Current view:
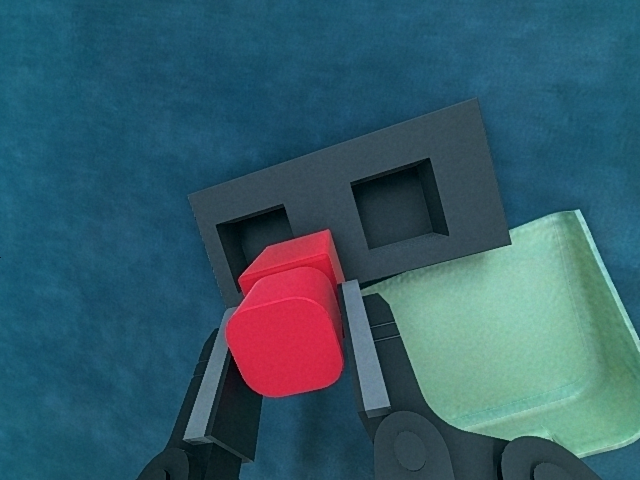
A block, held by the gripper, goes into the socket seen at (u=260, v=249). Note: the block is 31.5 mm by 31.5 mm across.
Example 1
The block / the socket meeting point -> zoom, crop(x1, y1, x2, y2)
crop(130, 100, 480, 450)
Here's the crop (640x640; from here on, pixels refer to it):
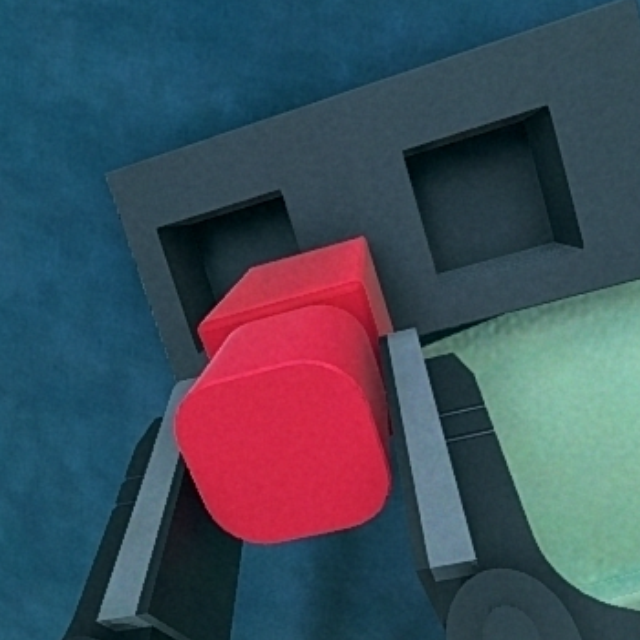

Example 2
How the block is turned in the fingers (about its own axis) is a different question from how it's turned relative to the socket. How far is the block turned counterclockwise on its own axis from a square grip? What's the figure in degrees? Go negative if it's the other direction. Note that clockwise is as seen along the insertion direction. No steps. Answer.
1

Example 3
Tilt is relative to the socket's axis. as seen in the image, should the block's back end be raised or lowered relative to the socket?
it should be raised.

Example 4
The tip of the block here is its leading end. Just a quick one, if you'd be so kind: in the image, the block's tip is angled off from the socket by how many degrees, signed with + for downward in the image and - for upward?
-8°

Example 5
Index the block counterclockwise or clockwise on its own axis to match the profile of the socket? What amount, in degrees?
0°

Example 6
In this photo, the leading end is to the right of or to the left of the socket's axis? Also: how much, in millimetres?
Right, 25 mm

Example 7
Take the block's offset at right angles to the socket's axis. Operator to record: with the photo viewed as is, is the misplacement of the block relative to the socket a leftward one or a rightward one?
Rightward

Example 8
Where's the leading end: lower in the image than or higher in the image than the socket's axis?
Lower
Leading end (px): (324, 307)
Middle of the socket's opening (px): (238, 274)
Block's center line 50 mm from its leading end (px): (292, 424)
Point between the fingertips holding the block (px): (310, 412)
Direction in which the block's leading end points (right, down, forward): [0.05, -0.26, 0.97]
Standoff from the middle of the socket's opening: 4 mm
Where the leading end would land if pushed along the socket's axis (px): (326, 304)
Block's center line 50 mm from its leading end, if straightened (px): (274, 382)
